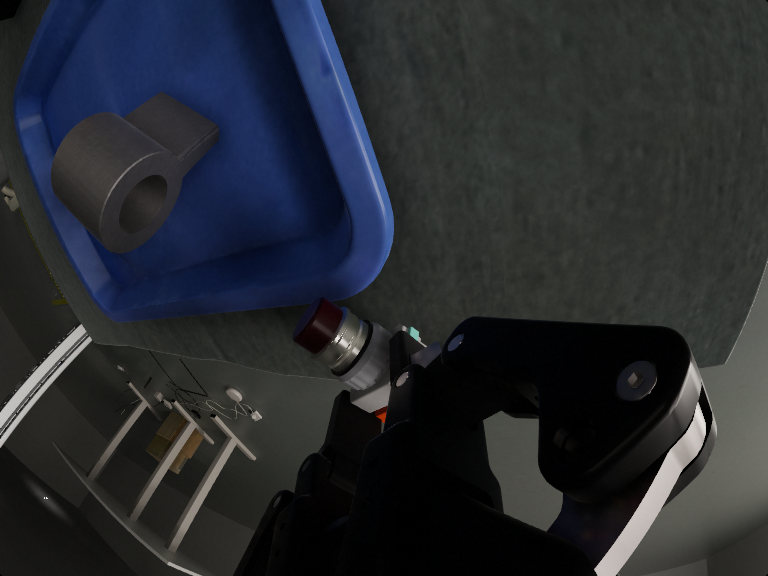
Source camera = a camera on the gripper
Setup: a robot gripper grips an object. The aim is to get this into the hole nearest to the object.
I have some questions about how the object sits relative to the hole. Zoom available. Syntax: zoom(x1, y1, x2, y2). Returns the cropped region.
zoom(70, 60, 450, 440)
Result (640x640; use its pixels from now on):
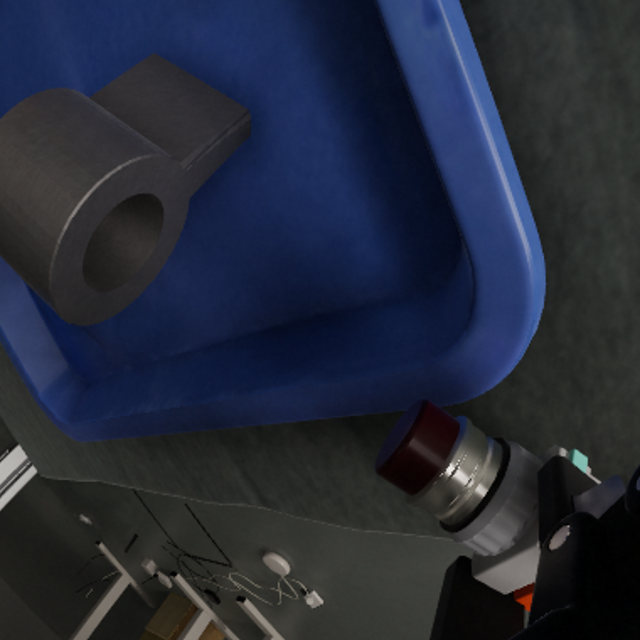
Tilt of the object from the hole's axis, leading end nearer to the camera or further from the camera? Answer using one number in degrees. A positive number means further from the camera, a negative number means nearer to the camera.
-11
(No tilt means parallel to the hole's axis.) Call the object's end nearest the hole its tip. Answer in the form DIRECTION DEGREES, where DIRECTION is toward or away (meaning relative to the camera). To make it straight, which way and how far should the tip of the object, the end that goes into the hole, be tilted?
away 11
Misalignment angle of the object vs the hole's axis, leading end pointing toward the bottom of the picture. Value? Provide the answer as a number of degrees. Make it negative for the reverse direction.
0
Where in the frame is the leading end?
[397, 433]
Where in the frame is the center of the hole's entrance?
[124, 243]
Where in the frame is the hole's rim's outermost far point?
[146, 260]
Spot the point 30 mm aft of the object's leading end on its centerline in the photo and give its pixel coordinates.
[498, 500]
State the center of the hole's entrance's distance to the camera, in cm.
15.7 cm
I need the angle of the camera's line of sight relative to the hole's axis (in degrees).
55 deg
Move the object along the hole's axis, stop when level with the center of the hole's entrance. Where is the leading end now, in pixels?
[129, 235]
